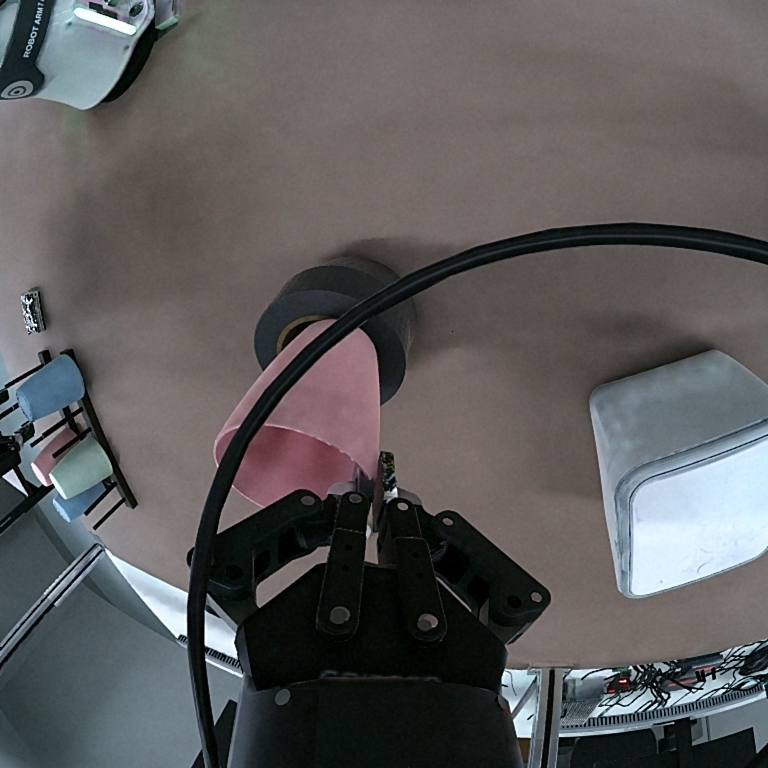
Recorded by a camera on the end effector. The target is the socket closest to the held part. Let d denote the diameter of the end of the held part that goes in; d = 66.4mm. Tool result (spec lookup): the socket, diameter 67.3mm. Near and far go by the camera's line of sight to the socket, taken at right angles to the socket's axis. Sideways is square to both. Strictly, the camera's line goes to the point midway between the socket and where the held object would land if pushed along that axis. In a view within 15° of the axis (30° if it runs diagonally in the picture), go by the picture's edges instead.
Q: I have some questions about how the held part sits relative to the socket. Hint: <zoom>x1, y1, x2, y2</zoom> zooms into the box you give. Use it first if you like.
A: <zoom>150, 230, 500, 580</zoom>
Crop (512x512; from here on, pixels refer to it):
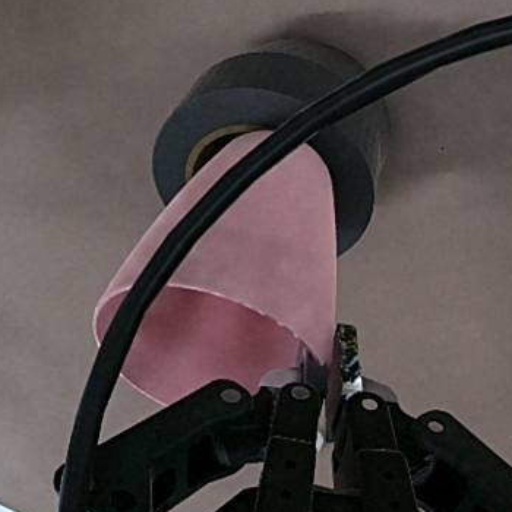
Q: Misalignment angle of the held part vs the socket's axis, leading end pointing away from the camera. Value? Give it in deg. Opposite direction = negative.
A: 1
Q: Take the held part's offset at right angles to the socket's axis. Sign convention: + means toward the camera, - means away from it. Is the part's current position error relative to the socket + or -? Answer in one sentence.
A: The error is +.
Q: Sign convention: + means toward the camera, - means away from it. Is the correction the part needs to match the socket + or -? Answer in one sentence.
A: The correction is -.
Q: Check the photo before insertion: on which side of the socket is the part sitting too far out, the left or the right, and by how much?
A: The right, 4.7 mm
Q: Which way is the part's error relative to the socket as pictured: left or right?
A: Right
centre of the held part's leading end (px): (274, 178)
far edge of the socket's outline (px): (241, 236)
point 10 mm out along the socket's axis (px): (253, 204)
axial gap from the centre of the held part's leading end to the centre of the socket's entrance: 4.0 mm
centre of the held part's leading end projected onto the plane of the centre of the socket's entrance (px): (276, 173)
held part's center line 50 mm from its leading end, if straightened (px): (245, 256)
